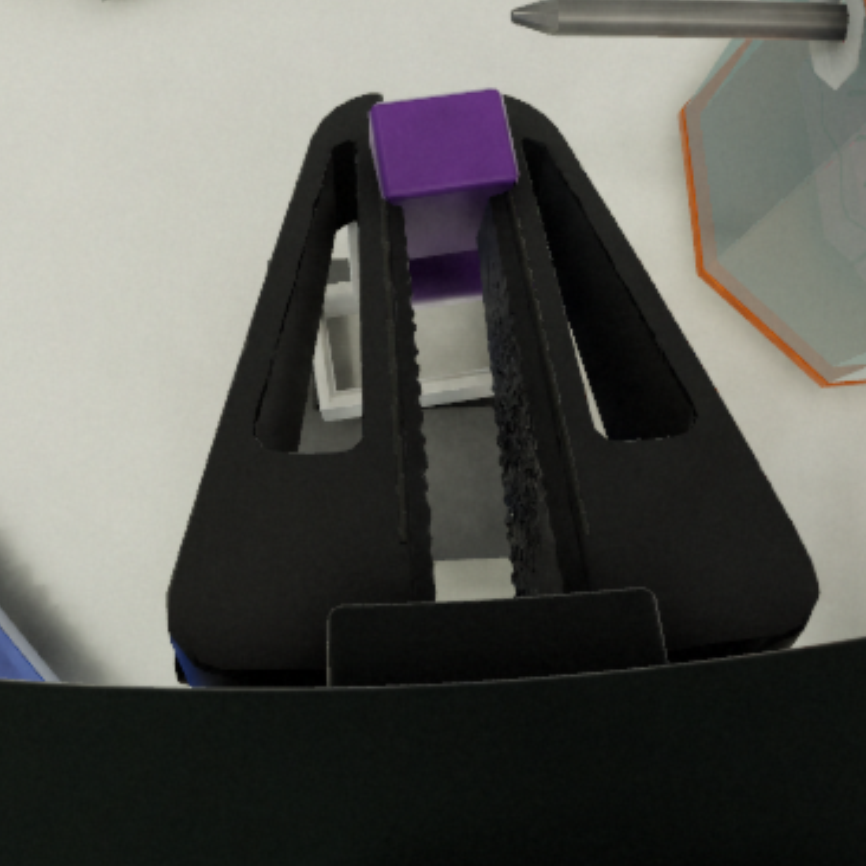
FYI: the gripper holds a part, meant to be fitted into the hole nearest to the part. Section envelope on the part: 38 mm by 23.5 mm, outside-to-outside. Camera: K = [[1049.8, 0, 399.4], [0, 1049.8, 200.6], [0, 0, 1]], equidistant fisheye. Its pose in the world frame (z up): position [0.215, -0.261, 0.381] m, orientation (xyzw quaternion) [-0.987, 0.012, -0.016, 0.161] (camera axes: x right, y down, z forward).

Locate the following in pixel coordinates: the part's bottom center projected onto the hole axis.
(412,339)

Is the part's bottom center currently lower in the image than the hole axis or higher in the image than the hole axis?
Lower

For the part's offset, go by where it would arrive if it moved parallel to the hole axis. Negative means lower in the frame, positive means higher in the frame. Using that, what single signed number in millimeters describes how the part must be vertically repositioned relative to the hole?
+2 mm

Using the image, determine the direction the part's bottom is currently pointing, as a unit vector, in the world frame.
[0.01, -0.02, -1.00]

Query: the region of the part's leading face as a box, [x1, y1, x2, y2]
[308, 280, 516, 421]

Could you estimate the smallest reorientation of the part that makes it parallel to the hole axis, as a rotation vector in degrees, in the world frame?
[1, 0, 0]

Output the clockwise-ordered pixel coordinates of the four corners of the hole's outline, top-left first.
(311,286), (506,282), (512,405), (312,410)

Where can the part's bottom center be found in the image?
(411,350)

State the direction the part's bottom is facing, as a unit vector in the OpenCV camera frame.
[-0.02, 0.34, 0.94]

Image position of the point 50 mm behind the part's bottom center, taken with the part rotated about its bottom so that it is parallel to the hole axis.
(424,290)

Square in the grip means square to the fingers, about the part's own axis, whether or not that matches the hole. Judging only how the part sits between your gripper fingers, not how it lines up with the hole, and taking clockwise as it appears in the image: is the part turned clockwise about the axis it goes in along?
No

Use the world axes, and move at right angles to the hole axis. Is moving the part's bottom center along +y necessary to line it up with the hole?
Yes

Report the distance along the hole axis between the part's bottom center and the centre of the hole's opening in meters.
Can't tell exactly when looking along the axis: roughly 0.000 to 0.015 m. A side view would settle it.

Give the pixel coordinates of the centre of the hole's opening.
(411,345)

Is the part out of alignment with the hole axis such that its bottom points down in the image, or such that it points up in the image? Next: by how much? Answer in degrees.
Down, 1°

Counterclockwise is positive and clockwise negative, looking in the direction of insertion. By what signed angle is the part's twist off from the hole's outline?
+7°

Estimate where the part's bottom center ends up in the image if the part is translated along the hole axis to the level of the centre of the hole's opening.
(410,356)
